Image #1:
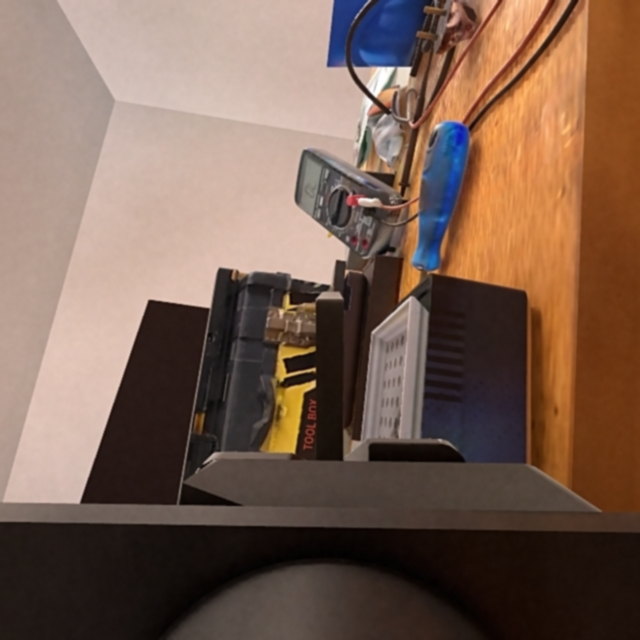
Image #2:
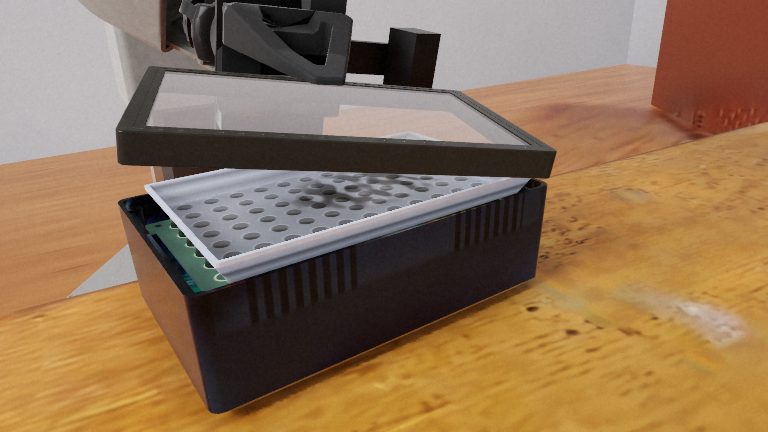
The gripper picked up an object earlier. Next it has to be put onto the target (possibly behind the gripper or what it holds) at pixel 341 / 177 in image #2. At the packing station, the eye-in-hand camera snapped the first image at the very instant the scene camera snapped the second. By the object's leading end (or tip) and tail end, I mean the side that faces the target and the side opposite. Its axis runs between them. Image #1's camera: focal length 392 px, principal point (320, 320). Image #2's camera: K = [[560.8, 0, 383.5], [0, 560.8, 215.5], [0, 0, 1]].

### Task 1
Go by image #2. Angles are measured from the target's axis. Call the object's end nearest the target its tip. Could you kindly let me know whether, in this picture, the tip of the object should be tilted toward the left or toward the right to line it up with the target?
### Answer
The tip should be tilted toward the right.
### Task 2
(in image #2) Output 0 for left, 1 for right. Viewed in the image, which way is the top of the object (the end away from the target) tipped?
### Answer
1
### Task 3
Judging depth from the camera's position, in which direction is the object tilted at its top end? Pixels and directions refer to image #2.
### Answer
Toward the camera's position
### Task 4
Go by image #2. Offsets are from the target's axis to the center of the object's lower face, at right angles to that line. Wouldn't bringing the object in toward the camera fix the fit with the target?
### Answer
Yes
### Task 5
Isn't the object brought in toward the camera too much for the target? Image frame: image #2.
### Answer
No
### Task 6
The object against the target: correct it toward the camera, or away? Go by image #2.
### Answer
toward the camera
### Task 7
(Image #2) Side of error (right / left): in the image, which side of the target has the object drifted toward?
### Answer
Left
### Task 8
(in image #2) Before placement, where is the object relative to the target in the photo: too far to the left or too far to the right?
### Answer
It's too far to the left.
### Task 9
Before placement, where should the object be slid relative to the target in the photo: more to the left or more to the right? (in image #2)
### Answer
It should be slid more to the right.
